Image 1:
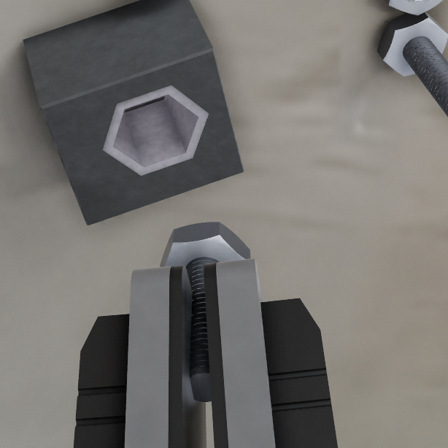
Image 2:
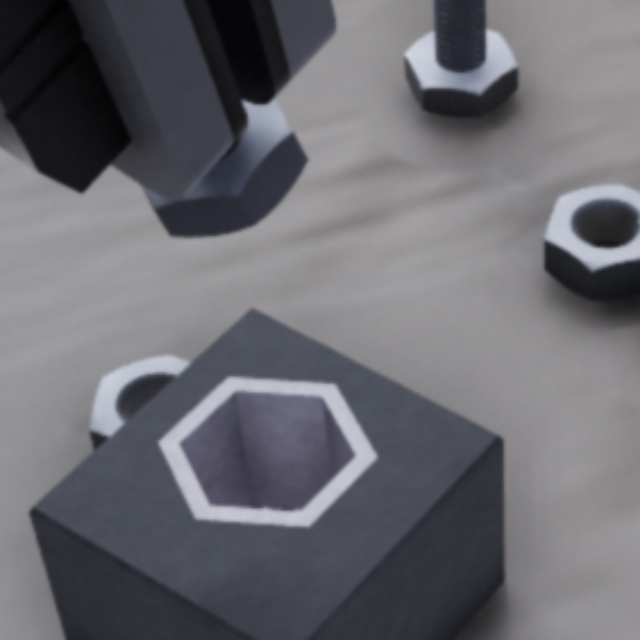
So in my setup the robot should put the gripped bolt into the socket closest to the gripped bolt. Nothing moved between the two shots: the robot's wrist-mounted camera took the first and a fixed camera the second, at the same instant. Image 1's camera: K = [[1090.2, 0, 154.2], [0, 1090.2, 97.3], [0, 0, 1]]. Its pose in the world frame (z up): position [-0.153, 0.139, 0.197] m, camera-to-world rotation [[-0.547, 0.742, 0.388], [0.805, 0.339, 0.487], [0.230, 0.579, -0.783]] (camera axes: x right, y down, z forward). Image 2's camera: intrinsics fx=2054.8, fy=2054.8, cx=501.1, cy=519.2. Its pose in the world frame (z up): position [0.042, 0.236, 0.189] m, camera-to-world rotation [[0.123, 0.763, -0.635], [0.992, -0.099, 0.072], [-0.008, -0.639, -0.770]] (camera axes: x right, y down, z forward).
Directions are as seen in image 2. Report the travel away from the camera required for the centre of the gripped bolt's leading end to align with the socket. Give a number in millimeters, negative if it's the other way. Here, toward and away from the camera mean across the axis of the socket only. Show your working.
Image 2: leading end at (227, 177), socket at (267, 449)
Image 1: leading end at (204, 254), socket at (155, 131)
Let g be the gap along the axis, d the offset away from image 2's camera, and s the offset to the right in image 2
s ≈ 0.0 mm
In image 2 it looks 20.6 mm out along the axis: 0.67 g + 0.74 d = 20.6
In image 1 it looks 19.3 mm out along the axis: 0.65 g - 0.52 d + 0.56 s = 19.3
Solving: g = 30.1 mm, d = 0.6 mm
Answer: -0.6
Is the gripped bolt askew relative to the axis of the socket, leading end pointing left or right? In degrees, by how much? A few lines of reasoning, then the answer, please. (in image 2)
Leading end at (227, 177)
10 mm back along its center line: (173, 82)
If it were straight, that would be at (212, 69)
The difference has a component of 40.3 px left
At about 14.2 px/mm, that's 40.3 / 14.2 = 2.8 mm
Its rear end leans asin(2.8 / 10) = 16° that way, so its leading end points right
Answer: Right, 16°
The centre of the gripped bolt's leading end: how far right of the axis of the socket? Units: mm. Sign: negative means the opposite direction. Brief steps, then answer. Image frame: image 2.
Leading end at (227, 177), socket at (267, 449)
Gap along the axis ≈ 30.2 mm
Pushed straight in, it lands at (266, 446)
Its miss has a component of 0.3 px left
Scale that way ≈ 11.69 px/mm
Offset = 0.3 / 11.69 = 0.0 mm
Answer: 0.0
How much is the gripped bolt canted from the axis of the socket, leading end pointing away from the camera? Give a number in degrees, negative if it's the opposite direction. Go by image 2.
3
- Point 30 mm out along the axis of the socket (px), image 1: (203, 255)
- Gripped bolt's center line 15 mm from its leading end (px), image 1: (204, 324)
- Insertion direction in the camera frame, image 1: [-0.23, -0.58, 0.78]
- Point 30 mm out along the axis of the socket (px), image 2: (228, 182)
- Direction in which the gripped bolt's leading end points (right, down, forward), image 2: [0.28, 0.54, 0.80]
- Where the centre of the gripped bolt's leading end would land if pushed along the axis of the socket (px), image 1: (156, 130)
